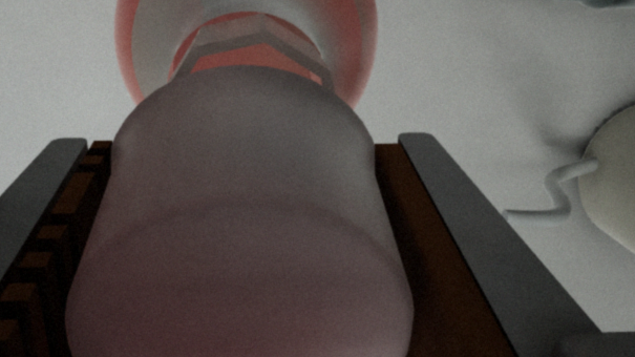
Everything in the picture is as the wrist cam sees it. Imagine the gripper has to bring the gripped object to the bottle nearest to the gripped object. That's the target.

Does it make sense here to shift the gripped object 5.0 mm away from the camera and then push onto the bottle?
No. That move goes the wrong way. Swing the gripped object's back end 12° towards the camera, pivoting on its leading end. Shift the gripped object 5.0 mm towards the camera. Then guide it straight on.

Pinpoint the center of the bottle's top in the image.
[250, 125]

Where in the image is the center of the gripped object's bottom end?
[244, 191]

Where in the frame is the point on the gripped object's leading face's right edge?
[380, 187]

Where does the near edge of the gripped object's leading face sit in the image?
[239, 64]

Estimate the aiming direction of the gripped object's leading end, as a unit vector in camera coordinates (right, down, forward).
[-0.04, -0.49, 0.87]

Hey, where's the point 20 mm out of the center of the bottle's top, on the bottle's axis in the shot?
[253, 183]

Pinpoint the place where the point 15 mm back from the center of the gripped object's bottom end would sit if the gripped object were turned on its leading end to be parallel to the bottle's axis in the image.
[245, 253]

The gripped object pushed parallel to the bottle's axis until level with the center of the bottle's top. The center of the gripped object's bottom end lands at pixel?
[244, 162]
